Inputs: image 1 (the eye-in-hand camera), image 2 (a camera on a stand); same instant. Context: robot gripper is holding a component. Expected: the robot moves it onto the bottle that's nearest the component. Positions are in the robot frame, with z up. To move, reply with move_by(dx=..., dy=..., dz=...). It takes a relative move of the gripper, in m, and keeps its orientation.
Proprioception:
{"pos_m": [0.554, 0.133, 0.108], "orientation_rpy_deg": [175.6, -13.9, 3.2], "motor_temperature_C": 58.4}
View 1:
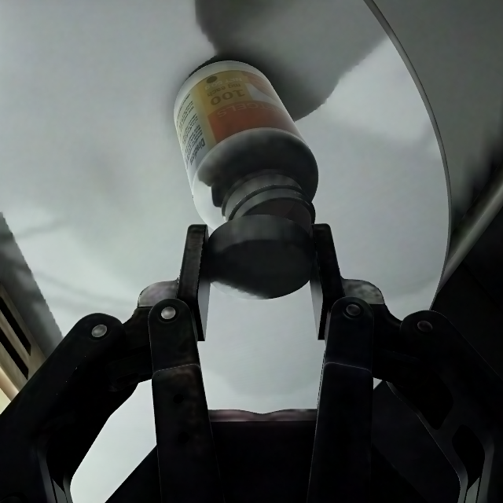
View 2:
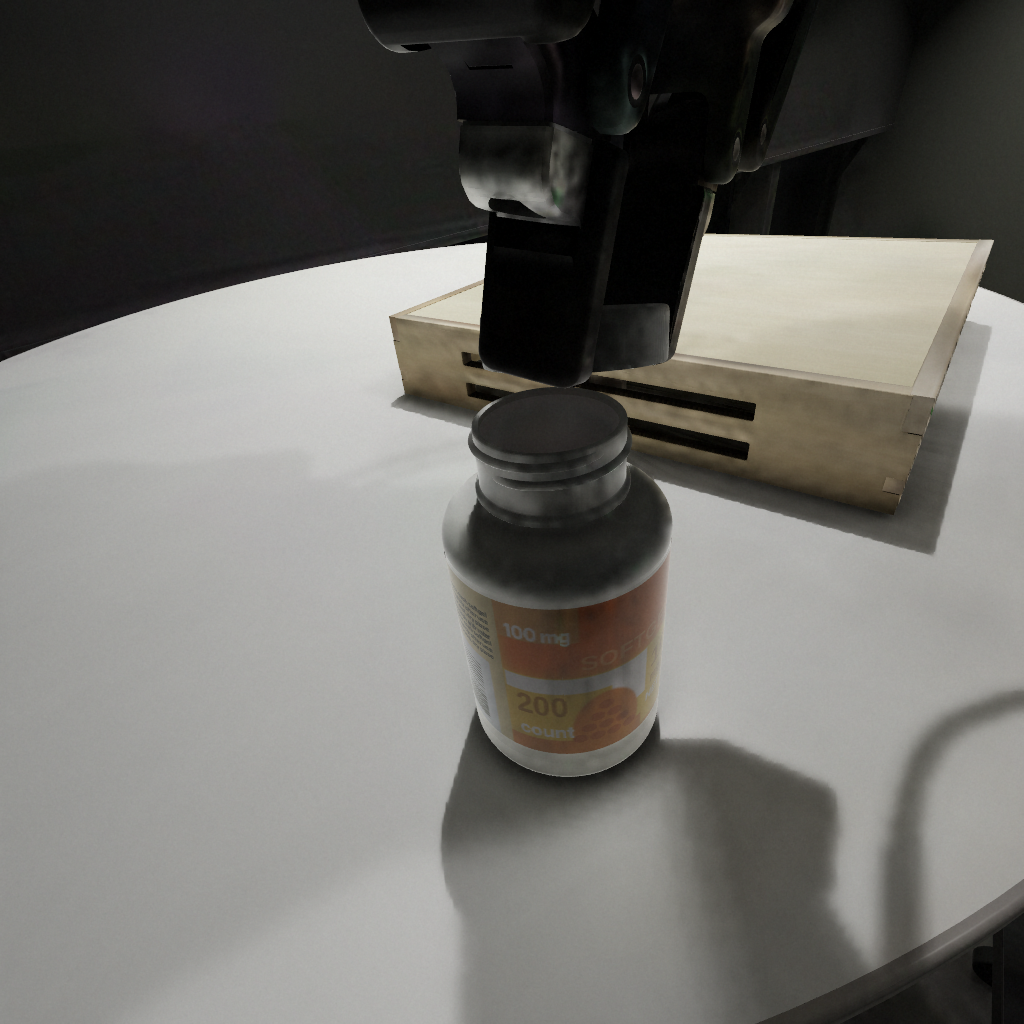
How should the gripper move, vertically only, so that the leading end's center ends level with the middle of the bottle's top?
move_by(dx=0.000, dy=0.000, dz=-0.010)
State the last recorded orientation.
[175.6, -13.9, 3.2]
